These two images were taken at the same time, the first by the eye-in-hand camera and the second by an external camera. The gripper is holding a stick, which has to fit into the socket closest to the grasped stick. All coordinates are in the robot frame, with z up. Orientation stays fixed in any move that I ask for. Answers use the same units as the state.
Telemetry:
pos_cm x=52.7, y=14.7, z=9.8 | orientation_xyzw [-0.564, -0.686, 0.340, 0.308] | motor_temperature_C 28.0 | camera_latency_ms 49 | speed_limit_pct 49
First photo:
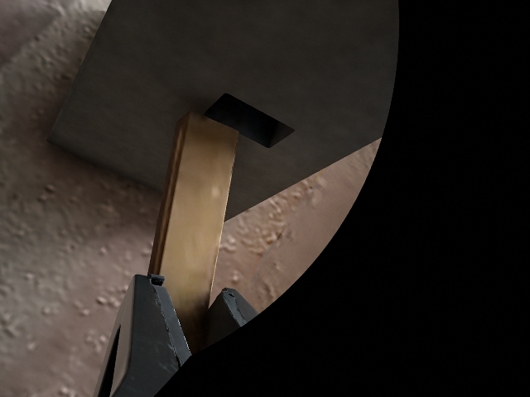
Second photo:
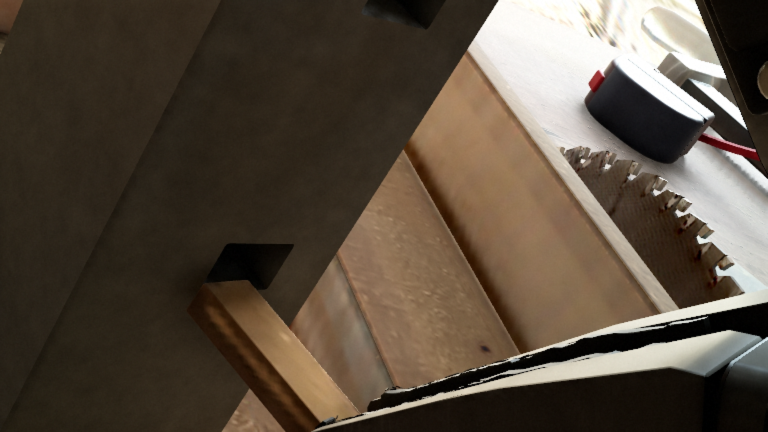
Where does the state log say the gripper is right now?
x=52.7, y=14.7, z=9.8
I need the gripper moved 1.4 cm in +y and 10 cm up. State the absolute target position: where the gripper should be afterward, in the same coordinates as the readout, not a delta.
x=52.7, y=16.1, z=19.8
